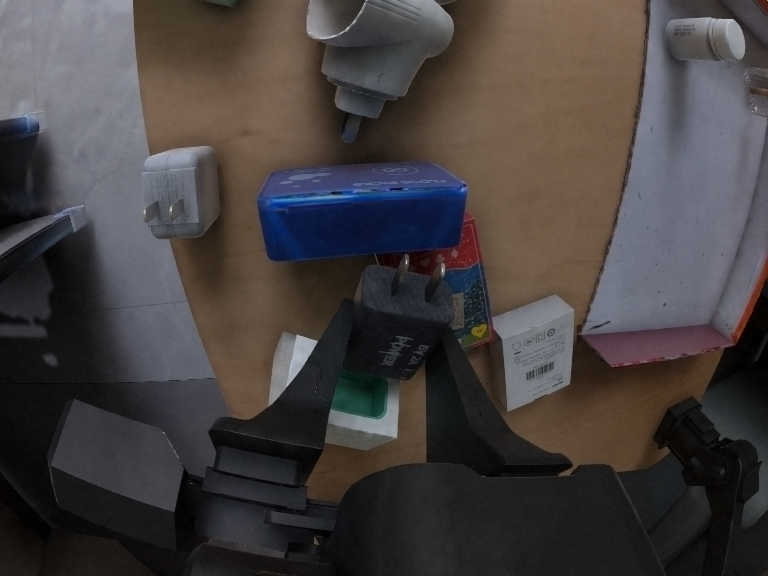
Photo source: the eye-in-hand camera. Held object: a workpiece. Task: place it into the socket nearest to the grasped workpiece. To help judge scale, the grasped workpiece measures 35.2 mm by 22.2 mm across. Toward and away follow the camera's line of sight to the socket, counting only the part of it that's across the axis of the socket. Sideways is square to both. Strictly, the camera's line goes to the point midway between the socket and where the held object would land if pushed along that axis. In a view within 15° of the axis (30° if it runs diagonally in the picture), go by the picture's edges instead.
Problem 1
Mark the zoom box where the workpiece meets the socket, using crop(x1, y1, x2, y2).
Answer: crop(230, 140, 520, 430)
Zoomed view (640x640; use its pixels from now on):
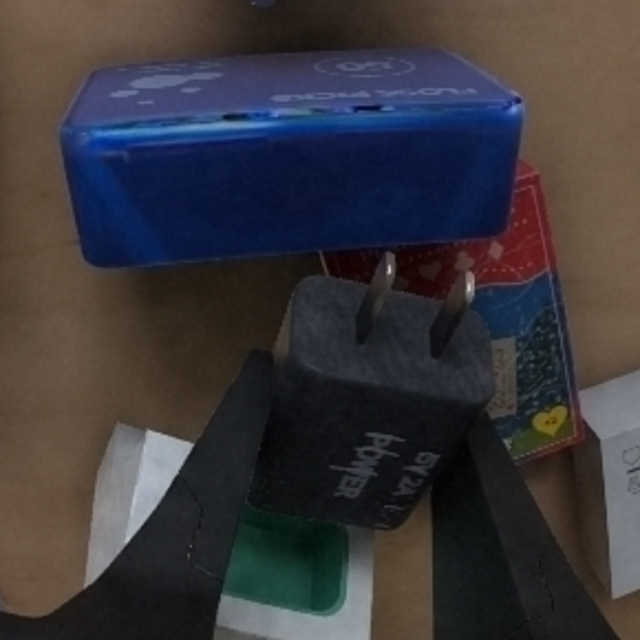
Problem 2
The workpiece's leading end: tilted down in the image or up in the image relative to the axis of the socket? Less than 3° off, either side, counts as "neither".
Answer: Down
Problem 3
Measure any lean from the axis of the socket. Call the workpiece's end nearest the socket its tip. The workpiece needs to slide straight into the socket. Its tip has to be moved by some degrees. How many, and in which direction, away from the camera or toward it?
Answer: 3 degrees, toward the camera.
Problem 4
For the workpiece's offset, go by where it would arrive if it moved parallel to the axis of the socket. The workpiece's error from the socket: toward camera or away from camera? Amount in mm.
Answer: Away from camera, 7.6 mm.
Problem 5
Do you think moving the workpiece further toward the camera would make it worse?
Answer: No
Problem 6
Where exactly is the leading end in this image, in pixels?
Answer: (324, 477)
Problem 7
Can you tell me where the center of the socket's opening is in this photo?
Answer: (268, 549)
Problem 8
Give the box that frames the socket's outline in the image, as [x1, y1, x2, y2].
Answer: [186, 486, 343, 610]
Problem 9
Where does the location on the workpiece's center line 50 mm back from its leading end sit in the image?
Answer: (406, 318)
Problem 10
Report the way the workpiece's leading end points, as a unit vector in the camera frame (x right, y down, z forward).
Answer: [-0.27, 0.65, 0.71]
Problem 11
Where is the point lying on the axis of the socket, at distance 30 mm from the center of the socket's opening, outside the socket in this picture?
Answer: (328, 502)
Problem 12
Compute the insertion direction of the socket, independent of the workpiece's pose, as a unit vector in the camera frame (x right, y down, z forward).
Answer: [-0.45, 0.52, 0.72]
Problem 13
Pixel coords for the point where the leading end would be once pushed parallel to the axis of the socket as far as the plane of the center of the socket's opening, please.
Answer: (278, 516)
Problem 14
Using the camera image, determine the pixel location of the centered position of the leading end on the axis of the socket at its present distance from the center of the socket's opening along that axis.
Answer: (314, 513)
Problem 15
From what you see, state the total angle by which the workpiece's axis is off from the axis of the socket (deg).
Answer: 13°
